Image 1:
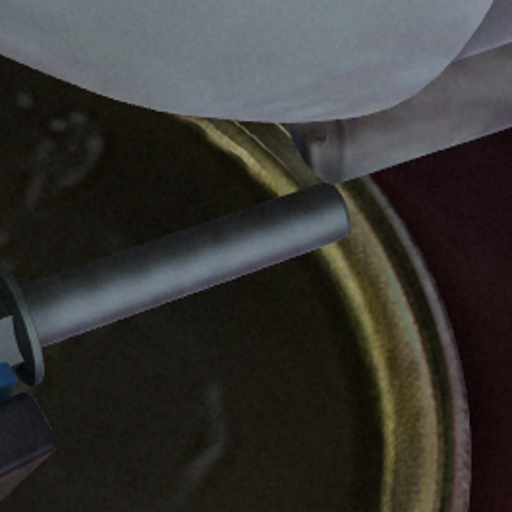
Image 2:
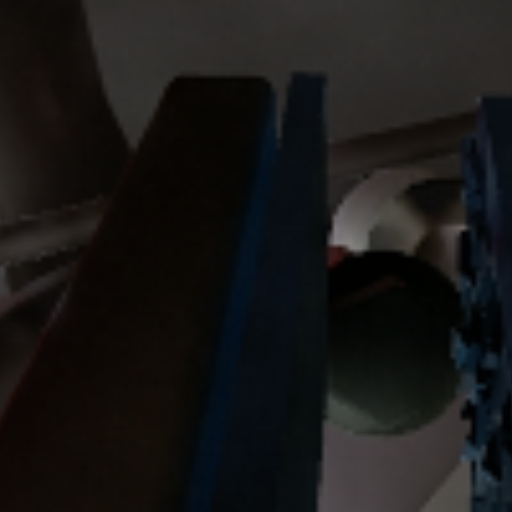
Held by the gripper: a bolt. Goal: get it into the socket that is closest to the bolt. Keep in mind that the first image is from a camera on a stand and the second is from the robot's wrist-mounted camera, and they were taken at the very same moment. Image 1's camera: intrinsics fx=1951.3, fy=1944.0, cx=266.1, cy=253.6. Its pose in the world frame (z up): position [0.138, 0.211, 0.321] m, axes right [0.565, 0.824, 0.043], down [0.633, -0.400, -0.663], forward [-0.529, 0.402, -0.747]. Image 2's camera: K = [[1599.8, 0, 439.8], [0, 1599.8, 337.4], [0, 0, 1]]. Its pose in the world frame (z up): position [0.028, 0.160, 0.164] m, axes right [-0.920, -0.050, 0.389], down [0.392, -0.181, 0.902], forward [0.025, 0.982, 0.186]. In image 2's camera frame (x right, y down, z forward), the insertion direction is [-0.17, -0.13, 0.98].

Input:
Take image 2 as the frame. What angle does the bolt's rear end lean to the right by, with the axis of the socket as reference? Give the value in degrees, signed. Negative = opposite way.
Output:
-1
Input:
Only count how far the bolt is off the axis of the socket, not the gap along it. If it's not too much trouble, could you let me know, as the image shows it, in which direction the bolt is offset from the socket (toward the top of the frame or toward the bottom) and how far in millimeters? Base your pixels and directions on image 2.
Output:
Toward the bottom of the frame, 1.0 mm
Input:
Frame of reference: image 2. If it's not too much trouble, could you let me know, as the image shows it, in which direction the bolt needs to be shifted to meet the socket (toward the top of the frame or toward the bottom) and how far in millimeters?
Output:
Toward the top of the frame, 1.0 mm
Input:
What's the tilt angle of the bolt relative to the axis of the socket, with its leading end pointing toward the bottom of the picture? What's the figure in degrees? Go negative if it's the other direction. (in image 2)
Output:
-2
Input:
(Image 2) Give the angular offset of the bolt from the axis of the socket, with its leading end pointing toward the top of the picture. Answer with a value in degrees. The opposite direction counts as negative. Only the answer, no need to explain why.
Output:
2
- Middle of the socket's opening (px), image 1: [308, 114]
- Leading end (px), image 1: [337, 209]
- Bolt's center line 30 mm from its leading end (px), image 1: [57, 307]
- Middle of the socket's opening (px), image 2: [450, 263]
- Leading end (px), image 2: [331, 278]
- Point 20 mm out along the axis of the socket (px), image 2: [497, 285]
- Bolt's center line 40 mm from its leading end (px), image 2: [392, 359]
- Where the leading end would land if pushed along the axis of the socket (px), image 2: [329, 276]
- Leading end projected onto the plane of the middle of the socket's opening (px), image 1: [354, 203]
